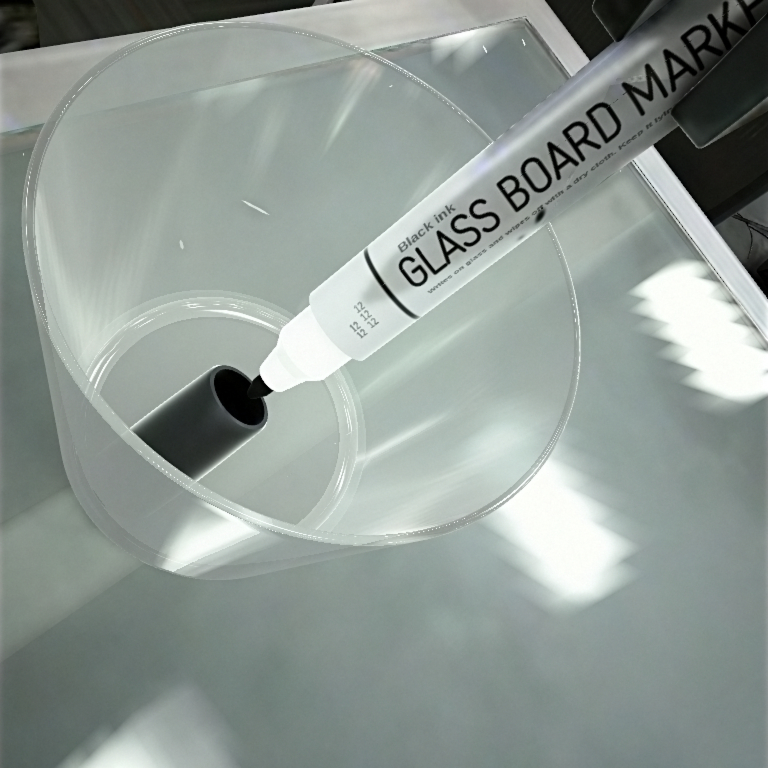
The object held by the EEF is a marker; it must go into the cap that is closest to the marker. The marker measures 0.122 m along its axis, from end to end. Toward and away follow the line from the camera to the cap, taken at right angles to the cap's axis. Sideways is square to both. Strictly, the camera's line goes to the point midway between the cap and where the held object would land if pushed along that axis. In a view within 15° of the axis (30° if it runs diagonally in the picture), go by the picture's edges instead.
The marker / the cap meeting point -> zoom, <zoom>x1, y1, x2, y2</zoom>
<zoom>200, 310, 370, 480</zoom>
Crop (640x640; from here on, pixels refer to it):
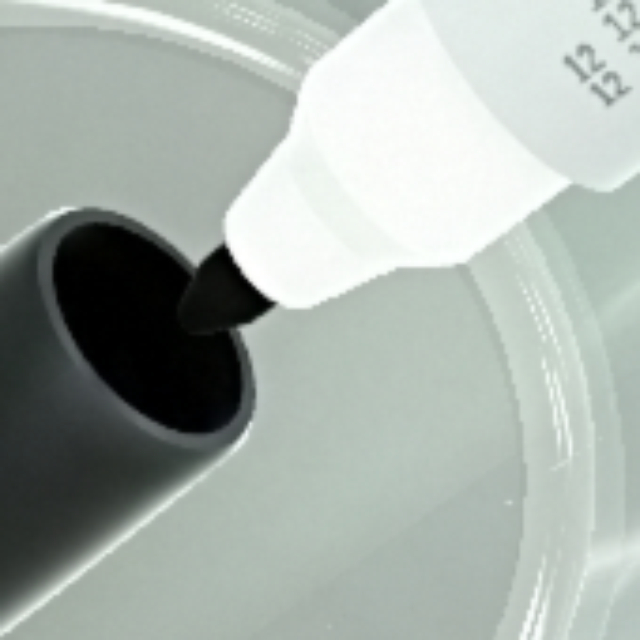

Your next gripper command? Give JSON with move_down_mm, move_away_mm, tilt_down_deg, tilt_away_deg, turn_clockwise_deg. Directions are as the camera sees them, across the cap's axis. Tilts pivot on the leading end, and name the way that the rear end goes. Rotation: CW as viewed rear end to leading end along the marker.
{"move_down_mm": -1.0, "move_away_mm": 1.5, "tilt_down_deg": 1, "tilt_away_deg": -1, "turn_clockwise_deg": 0}

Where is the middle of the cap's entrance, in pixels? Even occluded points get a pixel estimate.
(151, 327)

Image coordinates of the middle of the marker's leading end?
(185, 324)

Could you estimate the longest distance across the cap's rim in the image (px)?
251 px

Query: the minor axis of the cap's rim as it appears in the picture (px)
135 px

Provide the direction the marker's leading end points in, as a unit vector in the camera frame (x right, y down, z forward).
[-0.76, 0.55, 0.34]

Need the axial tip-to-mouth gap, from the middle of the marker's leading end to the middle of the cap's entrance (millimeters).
2.8 mm

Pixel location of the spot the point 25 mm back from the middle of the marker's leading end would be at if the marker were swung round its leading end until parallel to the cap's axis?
(538, 58)

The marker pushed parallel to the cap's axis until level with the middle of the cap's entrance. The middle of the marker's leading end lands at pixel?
(149, 351)

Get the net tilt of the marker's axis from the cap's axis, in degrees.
1 deg

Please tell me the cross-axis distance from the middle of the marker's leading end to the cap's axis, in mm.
1.8 mm
